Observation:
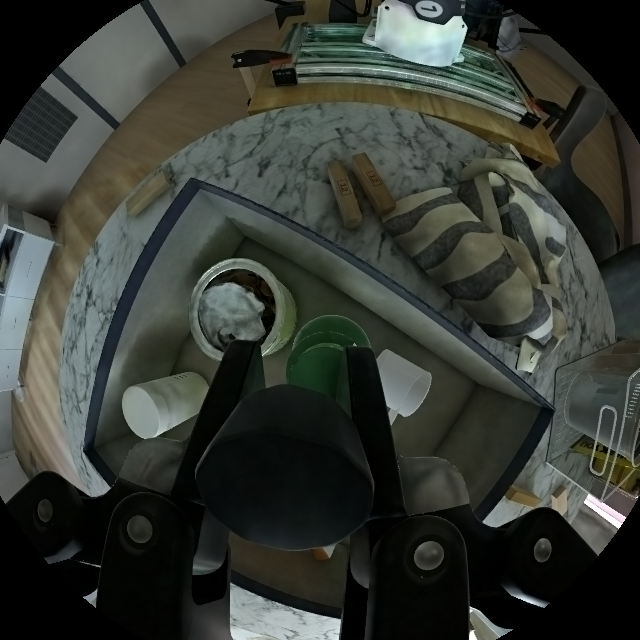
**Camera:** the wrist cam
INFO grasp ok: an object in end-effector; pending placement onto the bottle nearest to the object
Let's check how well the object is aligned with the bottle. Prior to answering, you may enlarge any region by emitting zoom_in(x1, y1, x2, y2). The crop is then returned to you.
zoom_in(140, 290, 420, 570)
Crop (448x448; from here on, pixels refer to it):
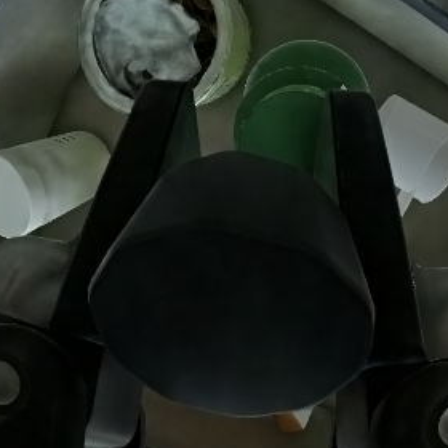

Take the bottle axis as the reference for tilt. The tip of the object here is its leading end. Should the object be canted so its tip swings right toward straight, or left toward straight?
Right

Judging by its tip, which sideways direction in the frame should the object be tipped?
Right

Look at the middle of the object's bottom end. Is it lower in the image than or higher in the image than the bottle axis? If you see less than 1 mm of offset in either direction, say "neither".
Lower

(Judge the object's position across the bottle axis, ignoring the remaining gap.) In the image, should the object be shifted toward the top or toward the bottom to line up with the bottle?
Toward the top

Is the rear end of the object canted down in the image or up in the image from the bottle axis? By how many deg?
Down, 8°

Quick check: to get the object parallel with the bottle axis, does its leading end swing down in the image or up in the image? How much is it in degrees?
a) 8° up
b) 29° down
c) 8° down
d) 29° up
c
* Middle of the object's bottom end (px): (242, 247)
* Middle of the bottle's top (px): (296, 150)
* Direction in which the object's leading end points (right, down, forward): [0.00, -0.10, 1.00]
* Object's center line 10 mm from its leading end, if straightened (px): (221, 295)
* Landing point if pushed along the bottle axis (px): (271, 178)
